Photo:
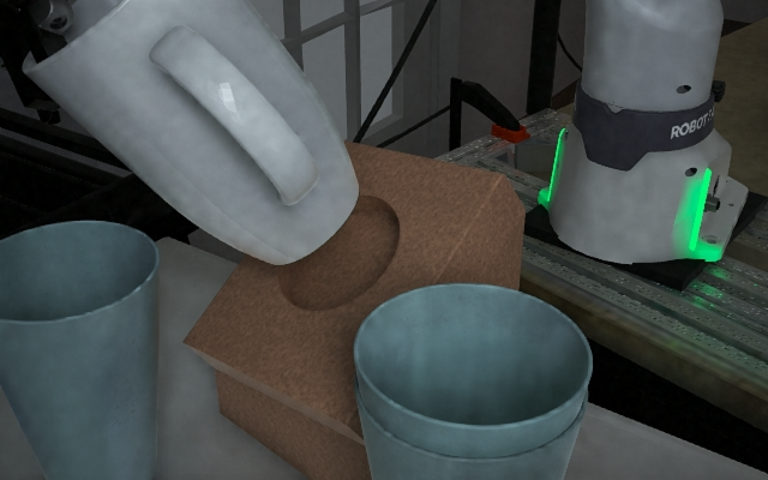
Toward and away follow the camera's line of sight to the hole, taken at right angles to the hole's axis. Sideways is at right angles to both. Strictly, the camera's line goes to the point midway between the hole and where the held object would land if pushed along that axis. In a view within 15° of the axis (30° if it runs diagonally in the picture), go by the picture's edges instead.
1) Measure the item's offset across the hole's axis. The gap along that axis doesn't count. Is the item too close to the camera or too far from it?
Too far
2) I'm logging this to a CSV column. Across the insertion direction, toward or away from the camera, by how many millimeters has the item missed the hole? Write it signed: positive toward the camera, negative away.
-11
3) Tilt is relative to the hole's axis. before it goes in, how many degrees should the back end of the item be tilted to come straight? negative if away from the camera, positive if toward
+13°
